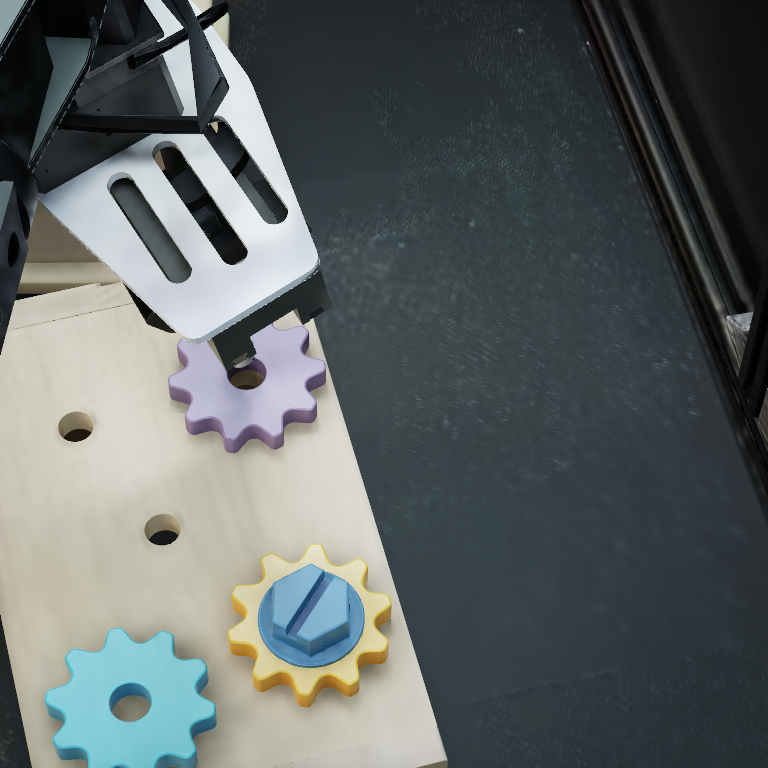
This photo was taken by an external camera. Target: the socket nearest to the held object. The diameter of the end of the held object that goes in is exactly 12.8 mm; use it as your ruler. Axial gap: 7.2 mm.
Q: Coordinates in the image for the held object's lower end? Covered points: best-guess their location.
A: [239, 352]
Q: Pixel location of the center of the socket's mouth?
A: [246, 372]
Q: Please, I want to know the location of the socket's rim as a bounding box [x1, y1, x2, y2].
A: [227, 356, 266, 389]
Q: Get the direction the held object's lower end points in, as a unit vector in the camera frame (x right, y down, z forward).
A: [0.12, 0.44, 0.89]
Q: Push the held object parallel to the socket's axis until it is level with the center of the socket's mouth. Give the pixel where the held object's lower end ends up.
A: [240, 364]
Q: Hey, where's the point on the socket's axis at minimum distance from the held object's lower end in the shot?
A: [245, 361]
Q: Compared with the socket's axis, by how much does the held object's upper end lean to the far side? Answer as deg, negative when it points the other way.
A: -5
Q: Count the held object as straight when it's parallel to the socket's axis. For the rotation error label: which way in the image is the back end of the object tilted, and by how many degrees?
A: Left, 8°
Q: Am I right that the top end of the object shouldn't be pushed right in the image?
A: No
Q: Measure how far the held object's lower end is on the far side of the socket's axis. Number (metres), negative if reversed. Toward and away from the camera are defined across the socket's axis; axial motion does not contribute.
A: 0.004
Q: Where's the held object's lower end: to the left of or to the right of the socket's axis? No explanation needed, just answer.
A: left
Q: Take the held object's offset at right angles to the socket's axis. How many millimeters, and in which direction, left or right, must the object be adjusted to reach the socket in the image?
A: 2 mm, right
